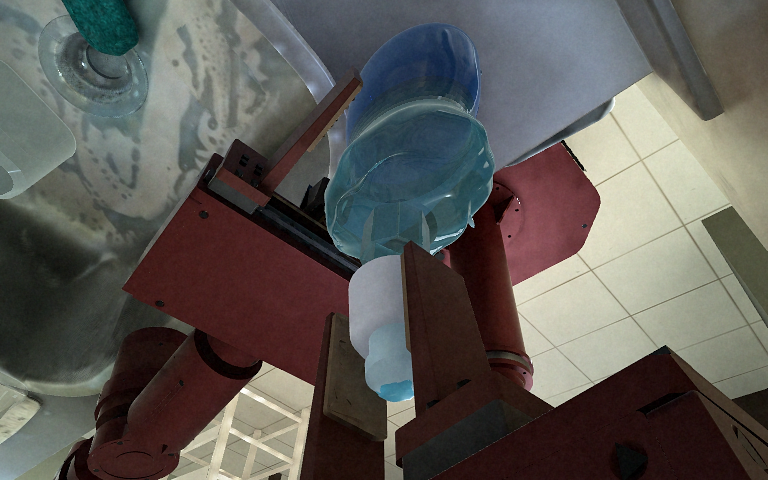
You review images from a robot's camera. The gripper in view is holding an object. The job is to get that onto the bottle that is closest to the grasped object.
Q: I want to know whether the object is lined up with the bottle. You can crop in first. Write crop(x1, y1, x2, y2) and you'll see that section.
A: crop(300, 190, 520, 410)
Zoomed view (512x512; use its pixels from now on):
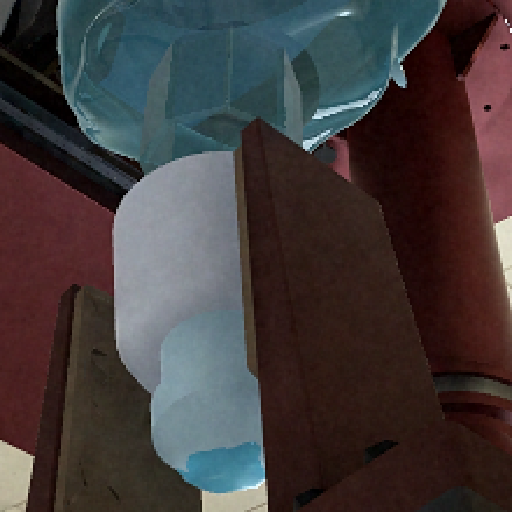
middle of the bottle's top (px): [220, 167]

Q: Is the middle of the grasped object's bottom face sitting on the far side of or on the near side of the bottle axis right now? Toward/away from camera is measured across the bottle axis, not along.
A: far side

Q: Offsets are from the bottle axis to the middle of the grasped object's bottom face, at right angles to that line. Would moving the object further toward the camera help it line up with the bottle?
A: Yes
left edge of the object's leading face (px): [112, 232]
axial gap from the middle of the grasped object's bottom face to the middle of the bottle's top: 11.8 mm
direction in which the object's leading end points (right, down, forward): [-0.07, -0.63, 0.78]
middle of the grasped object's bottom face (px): [217, 230]
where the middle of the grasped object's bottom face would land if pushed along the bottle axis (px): [220, 175]
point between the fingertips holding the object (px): [215, 255]
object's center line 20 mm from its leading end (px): [229, 334]
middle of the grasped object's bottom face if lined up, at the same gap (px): [217, 222]

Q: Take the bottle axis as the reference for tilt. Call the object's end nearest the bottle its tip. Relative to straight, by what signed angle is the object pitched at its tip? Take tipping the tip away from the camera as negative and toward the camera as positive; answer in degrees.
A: -2°

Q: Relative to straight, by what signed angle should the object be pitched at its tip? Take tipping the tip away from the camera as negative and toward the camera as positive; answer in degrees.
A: +2°
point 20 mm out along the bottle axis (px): [215, 264]
